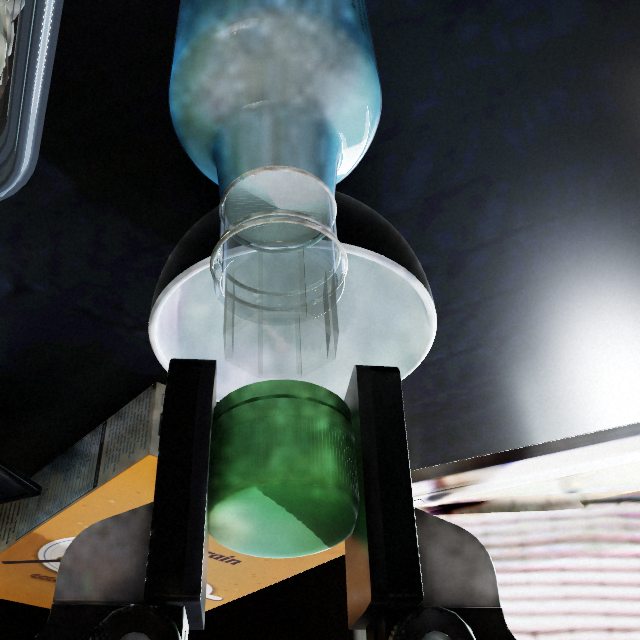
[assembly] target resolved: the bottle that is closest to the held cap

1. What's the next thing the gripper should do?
Tilt the held cap's rear end 8 degrees farther from the camera, pivoting on its leading end. Move the held cap 9 mm closer to the camera. Then push it straight on.

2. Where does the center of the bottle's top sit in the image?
[281, 347]

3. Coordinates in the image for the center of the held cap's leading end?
[281, 425]

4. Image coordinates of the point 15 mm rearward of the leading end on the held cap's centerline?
[282, 502]

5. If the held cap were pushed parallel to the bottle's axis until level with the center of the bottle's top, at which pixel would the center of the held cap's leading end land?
[280, 377]

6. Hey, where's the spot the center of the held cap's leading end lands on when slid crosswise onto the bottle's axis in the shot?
[282, 397]
